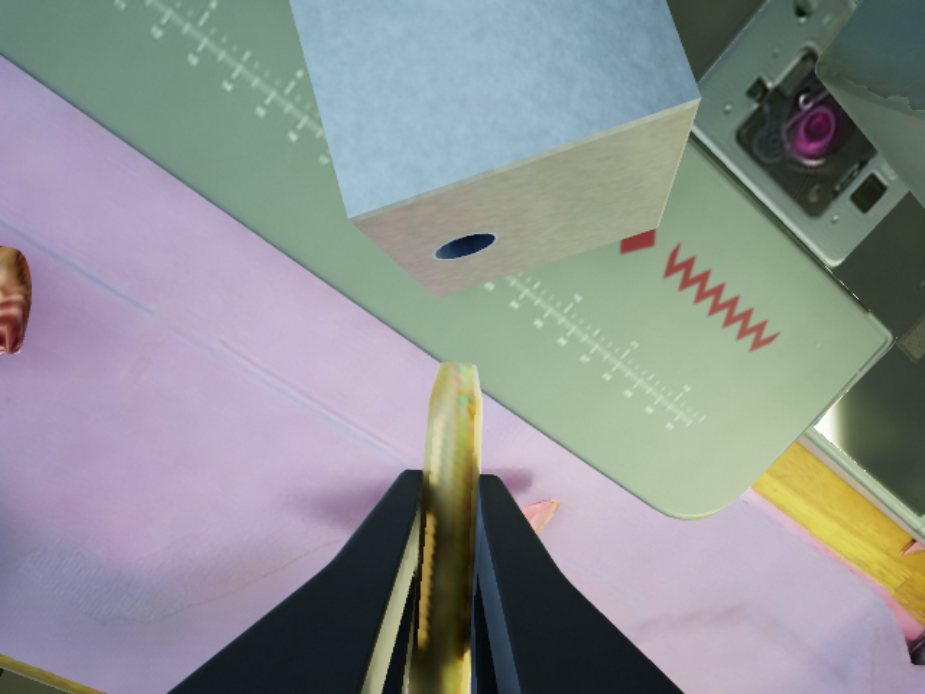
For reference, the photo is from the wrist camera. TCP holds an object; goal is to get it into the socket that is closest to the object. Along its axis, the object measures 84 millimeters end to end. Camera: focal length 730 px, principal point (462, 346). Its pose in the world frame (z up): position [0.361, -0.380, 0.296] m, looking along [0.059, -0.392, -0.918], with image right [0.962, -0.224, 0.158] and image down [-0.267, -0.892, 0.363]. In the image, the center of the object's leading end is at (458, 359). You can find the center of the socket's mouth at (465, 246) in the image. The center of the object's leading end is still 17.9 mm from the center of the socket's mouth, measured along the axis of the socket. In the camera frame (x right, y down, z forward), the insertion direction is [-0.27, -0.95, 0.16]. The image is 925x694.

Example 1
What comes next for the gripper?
Tilt the object's back end 19° right, pivoting on its leading end. Move the object 6.2 mm right and 0.8 mm away from the camera. Then slide it straight in.
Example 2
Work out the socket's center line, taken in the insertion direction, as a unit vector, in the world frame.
[0.00, 0.84, -0.54]
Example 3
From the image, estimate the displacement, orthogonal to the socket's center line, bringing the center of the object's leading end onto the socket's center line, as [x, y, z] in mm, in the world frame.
[6.3, -0.1, -0.2]
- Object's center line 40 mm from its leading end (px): (442, 620)
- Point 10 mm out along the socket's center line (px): (482, 303)
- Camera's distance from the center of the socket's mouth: 12.2 cm
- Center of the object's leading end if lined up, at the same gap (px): (495, 349)
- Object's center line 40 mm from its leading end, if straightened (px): (530, 611)
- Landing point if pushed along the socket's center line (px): (428, 256)
